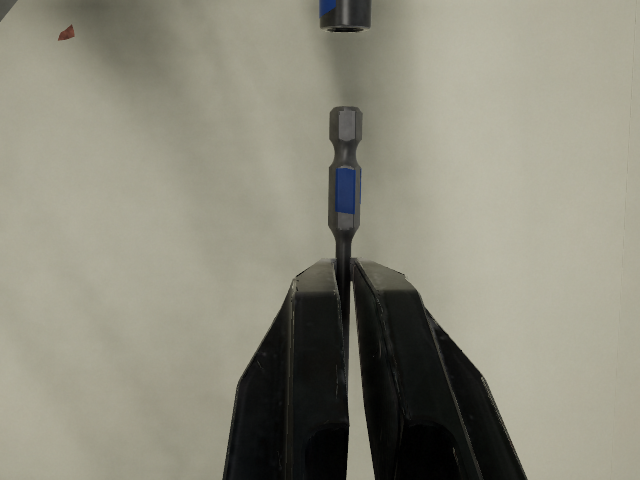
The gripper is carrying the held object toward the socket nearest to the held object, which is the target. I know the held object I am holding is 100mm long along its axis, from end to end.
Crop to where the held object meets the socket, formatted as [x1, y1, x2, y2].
[230, 0, 470, 240]
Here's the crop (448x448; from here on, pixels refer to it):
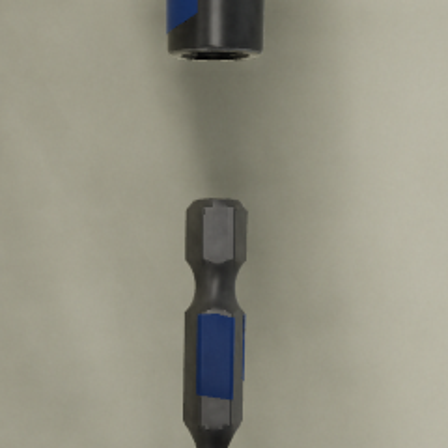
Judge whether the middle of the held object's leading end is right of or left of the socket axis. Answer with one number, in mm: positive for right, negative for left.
0.4
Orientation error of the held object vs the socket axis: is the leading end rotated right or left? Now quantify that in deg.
0°
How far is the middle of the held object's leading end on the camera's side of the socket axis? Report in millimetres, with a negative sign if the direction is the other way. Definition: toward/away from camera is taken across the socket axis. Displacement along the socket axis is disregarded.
-2.8
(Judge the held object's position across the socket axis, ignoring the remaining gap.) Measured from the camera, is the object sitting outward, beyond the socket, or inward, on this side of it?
Outward
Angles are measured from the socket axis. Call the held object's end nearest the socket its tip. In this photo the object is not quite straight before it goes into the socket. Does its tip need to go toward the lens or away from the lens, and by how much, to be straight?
Toward the lens, 9°
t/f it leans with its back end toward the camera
true
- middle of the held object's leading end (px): (216, 200)
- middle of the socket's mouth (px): (215, 56)
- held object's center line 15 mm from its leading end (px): (214, 332)
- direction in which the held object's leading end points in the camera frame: [0.01, -0.99, -0.16]
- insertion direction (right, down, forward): [0.00, -0.95, -0.30]
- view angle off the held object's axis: 84°
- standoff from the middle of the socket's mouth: 14.9 mm
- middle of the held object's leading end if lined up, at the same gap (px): (213, 201)
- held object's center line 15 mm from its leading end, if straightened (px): (214, 330)
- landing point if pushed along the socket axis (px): (219, 59)
